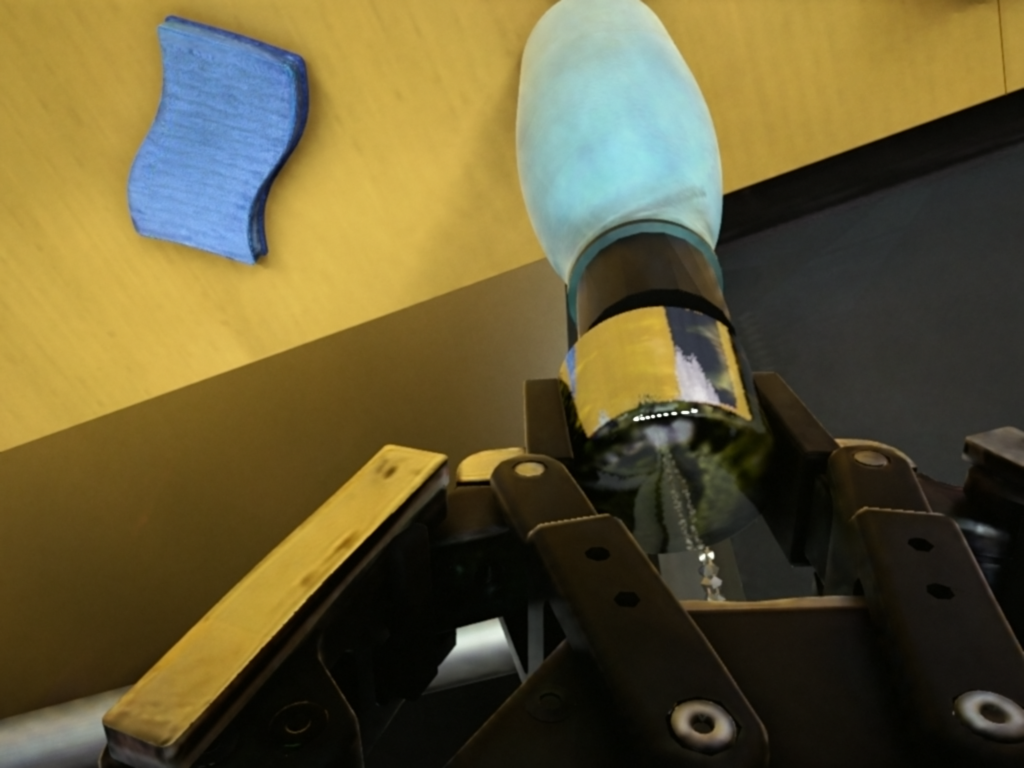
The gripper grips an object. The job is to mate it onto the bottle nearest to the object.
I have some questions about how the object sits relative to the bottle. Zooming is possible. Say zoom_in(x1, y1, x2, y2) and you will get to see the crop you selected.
zoom_in(430, 200, 800, 570)
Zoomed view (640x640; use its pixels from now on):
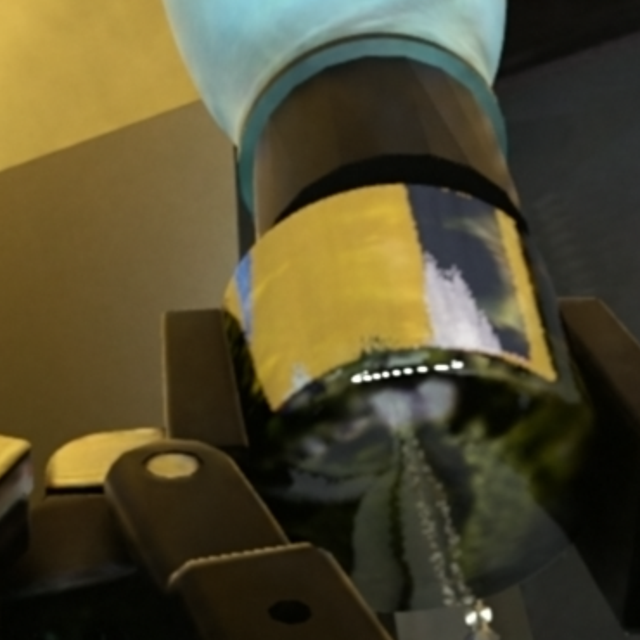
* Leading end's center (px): [383, 316]
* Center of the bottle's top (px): [395, 274]
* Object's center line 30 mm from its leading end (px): [418, 504]
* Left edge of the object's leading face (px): [224, 347]
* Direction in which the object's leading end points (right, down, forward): [0.01, -0.65, 0.76]
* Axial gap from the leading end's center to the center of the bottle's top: 8.0 mm
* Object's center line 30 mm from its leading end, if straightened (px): [415, 480]
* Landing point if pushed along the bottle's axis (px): [376, 280]
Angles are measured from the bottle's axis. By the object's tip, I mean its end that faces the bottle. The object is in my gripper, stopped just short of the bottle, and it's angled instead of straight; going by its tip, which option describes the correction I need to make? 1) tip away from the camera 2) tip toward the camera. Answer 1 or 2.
1
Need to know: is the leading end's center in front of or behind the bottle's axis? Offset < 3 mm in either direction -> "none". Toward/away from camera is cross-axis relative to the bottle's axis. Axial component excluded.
none
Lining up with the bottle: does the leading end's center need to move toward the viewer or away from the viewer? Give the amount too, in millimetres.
Toward, 0.2 mm
